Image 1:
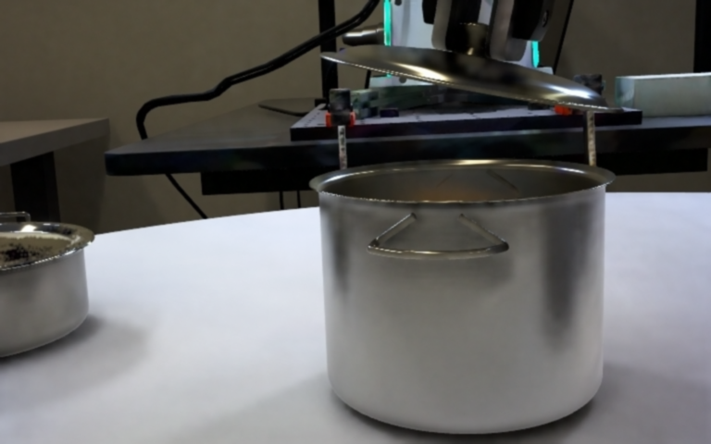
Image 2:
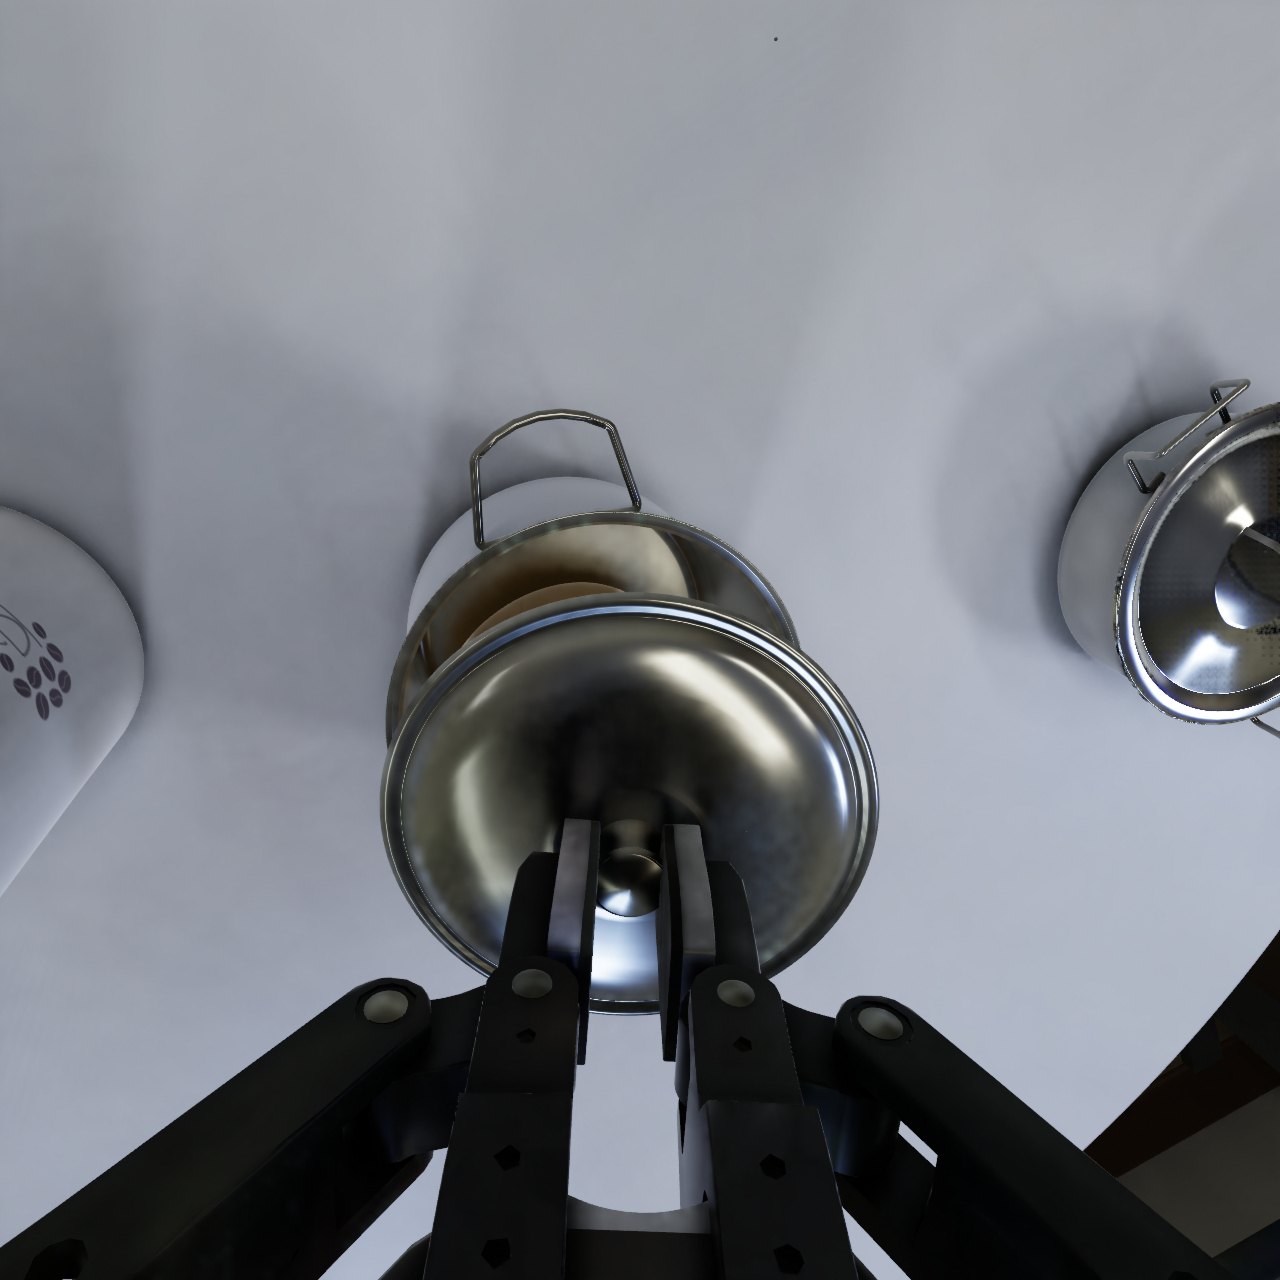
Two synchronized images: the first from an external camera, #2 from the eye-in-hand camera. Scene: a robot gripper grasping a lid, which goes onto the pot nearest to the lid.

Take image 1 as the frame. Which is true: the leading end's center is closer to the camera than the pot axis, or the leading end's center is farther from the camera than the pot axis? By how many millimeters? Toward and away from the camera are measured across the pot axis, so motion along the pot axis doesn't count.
8.3 mm farther
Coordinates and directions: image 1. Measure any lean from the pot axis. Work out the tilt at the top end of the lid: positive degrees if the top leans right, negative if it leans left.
+12.3°
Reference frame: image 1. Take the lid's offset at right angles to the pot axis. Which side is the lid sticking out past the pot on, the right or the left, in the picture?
right
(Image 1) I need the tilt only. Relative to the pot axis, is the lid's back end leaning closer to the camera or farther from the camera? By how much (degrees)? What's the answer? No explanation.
0.8° closer
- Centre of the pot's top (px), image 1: [458, 176]
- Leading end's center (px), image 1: [468, 83]
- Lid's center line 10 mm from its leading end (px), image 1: [475, 51]
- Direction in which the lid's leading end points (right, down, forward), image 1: [-0.17, 0.96, 0.23]
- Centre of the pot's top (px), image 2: [606, 722]
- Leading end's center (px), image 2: [630, 825]
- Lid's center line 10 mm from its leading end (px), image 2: [630, 857]
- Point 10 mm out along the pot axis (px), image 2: [615, 741]
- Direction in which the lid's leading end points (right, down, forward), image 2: [-0.01, -0.39, 0.92]
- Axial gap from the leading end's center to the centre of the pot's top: 28.8 mm
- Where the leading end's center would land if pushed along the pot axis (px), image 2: [603, 758]
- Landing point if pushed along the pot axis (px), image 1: [470, 172]
